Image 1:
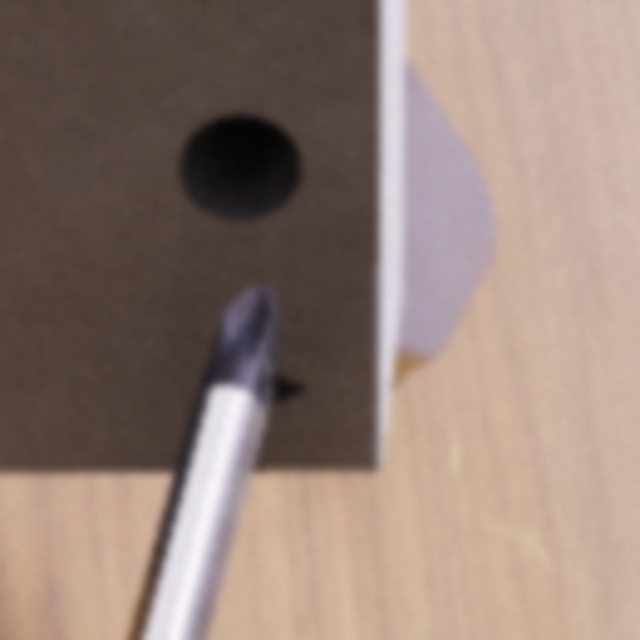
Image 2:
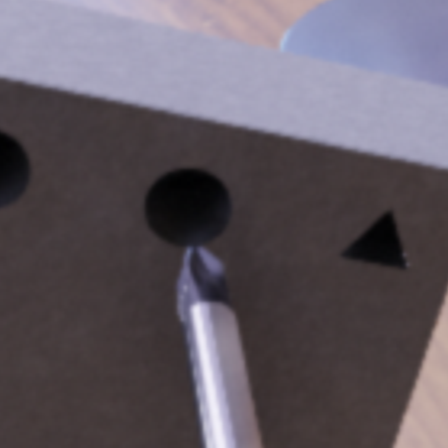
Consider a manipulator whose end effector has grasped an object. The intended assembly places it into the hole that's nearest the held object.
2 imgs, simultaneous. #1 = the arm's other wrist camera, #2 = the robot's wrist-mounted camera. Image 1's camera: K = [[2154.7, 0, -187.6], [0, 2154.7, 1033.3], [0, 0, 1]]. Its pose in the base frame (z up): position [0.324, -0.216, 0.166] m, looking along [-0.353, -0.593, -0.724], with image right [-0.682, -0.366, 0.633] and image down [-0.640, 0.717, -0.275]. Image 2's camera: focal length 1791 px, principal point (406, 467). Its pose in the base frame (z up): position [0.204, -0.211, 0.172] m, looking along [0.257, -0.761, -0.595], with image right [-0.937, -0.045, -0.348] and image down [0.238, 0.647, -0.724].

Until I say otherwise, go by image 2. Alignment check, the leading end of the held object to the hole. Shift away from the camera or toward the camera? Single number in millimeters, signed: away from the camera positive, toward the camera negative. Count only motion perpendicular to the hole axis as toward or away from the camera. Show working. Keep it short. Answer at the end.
Image 2: leading end at (195, 250), hole at (188, 208)
Image 1: leading end at (261, 291), hole at (239, 169)
Let g be the gap along the axis, d the offset away from image 2's camera, and s the offset to the right in image 2
s ≈ 0.3 mm
In image 2 it looks 4.9 mm out along the axis: 0.47 g + 0.88 d = 4.9
In image 1 it looks 3.7 mm across the axis (right is positive): -0.87 d + 0.5 s = 3.7
Solving: g = 18.1 mm, d = -4.1 mm
=> 4.1
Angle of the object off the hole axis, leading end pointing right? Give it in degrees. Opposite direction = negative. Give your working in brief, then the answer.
Leading end at (195, 250)
20 mm back along its center line: (214, 357)
If it were straight, that would be at (205, 343)
The difference has a component of 7.5 px right
At about 9.39 px/mm, that's 7.5 / 9.39 = 0.8 mm
Its tail end leans asin(0.8 / 20) = 2° that way, so its leading end points left
=> -2
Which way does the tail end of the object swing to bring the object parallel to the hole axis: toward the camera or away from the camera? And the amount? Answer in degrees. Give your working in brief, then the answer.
If it were straight, the object would be seen about 29° from end-on
It's seen about 35° from end-on
Its tail end leans 35 - 29 = 6° away from the camera, so its leading end points toward the camera
=> 6° toward
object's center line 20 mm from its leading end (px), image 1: (213, 467)
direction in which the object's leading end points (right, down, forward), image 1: [0.28, -0.86, 0.43]
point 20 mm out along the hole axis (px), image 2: (196, 290)
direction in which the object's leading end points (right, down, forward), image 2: [-0.19, -0.66, 0.73]
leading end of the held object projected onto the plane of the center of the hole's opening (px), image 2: (187, 178)
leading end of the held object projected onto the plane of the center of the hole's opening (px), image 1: (285, 157)
